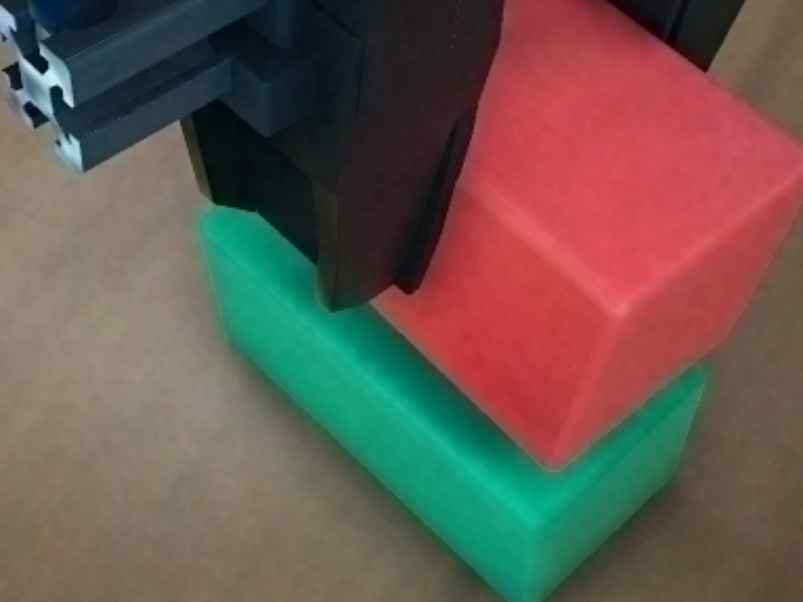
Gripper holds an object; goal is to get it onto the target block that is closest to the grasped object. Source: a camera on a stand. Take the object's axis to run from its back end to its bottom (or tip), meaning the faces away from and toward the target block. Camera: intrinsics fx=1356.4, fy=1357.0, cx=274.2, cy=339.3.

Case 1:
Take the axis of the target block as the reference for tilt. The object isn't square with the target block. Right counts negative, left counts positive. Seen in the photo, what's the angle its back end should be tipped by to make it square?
8°
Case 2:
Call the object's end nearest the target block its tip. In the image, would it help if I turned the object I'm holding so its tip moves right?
Yes
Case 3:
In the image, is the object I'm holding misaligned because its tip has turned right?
No
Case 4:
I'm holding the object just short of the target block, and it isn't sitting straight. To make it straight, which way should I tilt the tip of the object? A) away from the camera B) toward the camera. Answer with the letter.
A
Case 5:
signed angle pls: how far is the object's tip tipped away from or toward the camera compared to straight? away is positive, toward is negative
-4°
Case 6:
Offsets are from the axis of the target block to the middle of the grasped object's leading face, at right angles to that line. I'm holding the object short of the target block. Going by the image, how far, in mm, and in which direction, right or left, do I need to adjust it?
0.9 mm, left
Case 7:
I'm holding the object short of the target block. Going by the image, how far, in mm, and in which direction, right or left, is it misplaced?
0.9 mm, right
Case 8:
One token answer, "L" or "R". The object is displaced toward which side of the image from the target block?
R
